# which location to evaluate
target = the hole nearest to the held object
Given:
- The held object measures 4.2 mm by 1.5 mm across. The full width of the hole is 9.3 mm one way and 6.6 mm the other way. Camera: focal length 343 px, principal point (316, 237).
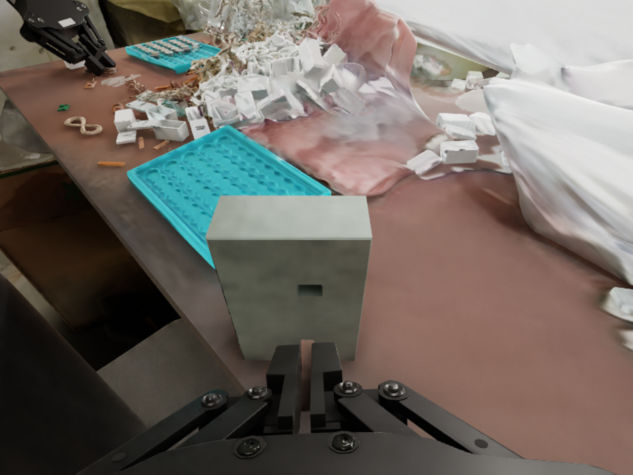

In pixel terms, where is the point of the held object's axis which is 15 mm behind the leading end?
(307, 388)

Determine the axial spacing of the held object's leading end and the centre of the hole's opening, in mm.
15.2

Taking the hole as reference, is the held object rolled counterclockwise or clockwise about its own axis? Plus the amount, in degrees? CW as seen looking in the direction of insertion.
Hard to tell from this view: probably between 32.0 deg clockwise and 0.0 deg. A closer look or another angle would help.

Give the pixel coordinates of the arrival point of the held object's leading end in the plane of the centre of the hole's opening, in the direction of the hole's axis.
(308, 303)

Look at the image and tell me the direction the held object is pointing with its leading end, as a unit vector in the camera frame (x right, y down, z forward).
[-0.02, -0.81, 0.59]

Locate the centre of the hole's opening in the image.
(309, 290)

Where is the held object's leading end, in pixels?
(307, 340)

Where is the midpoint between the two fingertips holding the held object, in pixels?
(307, 363)

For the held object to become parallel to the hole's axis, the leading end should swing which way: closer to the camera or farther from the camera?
Farther

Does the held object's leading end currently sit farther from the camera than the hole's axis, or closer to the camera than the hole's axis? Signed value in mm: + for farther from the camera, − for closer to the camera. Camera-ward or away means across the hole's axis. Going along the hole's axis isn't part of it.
7.3

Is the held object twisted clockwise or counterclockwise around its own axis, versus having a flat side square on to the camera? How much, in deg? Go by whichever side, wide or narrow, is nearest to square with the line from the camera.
Can't tell exactly from this view: probably between 32.0 deg clockwise and 0.0 deg. I'd look again from closer, or from another side.
